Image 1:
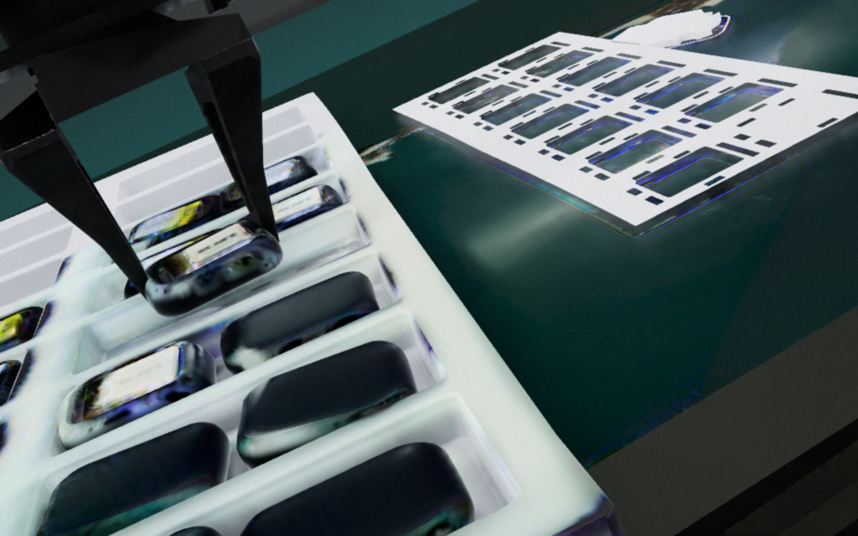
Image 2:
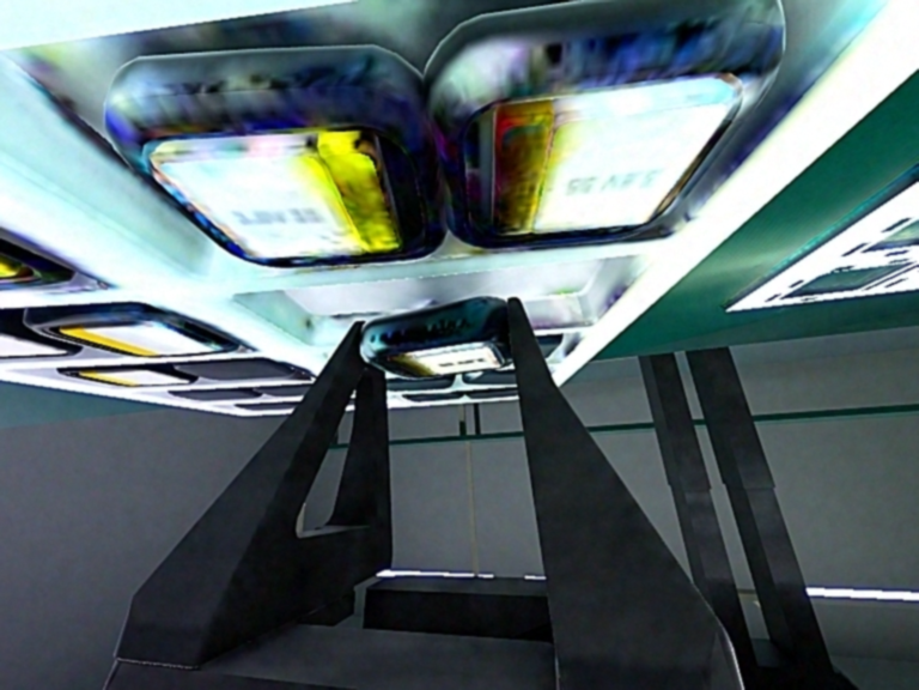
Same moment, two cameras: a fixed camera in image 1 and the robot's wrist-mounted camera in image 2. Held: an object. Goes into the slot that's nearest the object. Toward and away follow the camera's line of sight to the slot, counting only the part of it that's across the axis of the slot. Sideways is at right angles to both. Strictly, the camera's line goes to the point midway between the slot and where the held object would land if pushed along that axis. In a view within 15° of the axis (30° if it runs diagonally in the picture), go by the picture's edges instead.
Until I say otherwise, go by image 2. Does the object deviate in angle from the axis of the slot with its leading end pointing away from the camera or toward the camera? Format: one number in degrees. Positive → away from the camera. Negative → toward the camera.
1
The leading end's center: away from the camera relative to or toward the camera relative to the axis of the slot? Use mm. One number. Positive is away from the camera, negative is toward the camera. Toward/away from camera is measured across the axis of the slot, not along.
4
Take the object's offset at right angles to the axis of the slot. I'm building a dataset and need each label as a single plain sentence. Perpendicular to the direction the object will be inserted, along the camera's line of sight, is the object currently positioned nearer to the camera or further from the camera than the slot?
It is positioned further from the camera.
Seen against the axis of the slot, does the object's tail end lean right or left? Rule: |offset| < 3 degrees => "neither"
neither
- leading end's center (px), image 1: (217, 281)
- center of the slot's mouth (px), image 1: (220, 285)
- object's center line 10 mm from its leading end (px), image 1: (206, 258)
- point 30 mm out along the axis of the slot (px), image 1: (186, 216)
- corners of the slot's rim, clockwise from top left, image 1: (80, 325), (351, 206), (374, 242), (70, 377)
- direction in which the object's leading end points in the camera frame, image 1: [0.34, 0.86, 0.38]
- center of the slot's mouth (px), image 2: (440, 313)
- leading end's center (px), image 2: (442, 326)
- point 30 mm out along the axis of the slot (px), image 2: (443, 402)
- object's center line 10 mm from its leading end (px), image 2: (443, 354)
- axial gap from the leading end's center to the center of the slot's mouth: 3 mm
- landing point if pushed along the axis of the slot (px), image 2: (441, 317)
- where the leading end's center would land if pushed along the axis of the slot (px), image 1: (221, 289)
